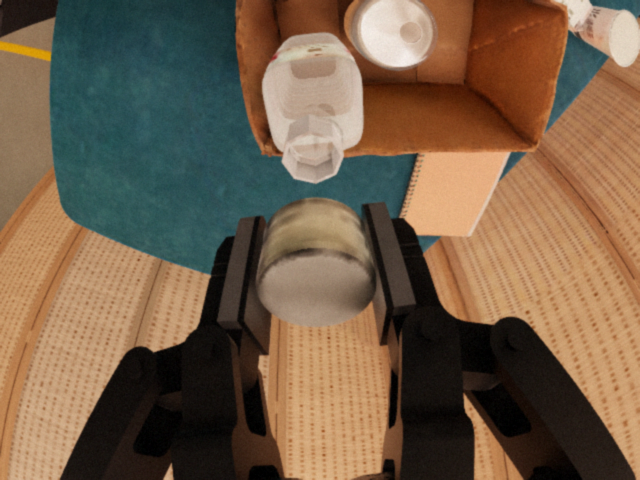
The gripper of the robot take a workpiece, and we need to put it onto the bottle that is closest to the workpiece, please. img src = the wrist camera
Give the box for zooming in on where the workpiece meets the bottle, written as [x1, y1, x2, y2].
[190, 140, 440, 390]
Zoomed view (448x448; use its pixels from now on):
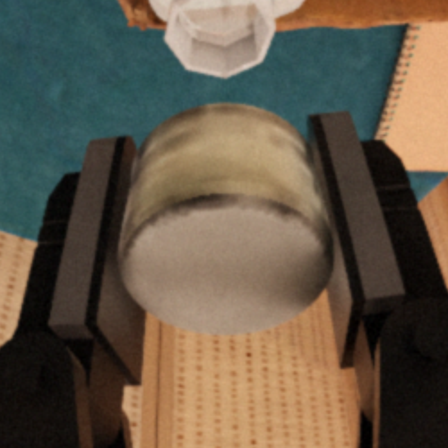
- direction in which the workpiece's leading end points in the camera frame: [-0.03, -0.61, 0.79]
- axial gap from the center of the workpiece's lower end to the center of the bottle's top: 45.5 mm

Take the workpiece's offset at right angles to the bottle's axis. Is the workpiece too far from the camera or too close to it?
Too far from the camera, by 2.4 mm.
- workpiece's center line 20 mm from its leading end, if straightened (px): [227, 284]
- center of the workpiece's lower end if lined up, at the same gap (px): [223, 174]
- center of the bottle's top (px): [219, 33]
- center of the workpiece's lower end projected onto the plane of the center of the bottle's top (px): [220, 41]
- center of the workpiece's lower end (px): [224, 184]

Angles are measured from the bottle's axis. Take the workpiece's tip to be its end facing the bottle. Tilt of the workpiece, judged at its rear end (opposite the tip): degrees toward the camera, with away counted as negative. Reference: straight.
10°

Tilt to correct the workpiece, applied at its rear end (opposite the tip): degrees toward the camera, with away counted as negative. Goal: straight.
-10°
